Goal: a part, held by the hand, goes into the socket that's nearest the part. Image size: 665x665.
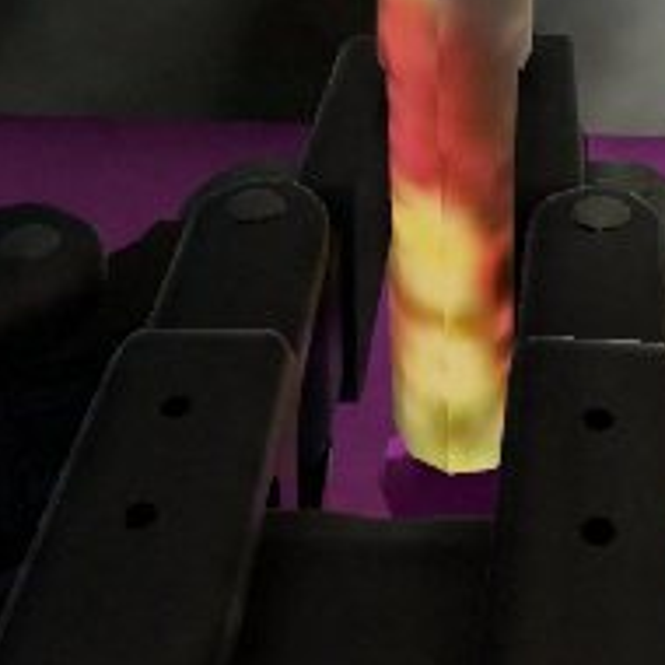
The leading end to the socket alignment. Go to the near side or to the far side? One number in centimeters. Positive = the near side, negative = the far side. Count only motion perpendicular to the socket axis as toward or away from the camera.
-0.40

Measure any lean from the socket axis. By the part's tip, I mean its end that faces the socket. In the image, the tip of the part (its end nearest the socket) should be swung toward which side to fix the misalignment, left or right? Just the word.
left

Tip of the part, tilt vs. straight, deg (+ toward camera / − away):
-2°

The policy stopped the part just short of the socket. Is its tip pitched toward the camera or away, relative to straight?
Its tip is pitched away from the camera.
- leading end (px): (465, 413)
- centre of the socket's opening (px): (451, 478)
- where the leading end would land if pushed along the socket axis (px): (453, 505)
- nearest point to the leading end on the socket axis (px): (463, 388)
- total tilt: 8°
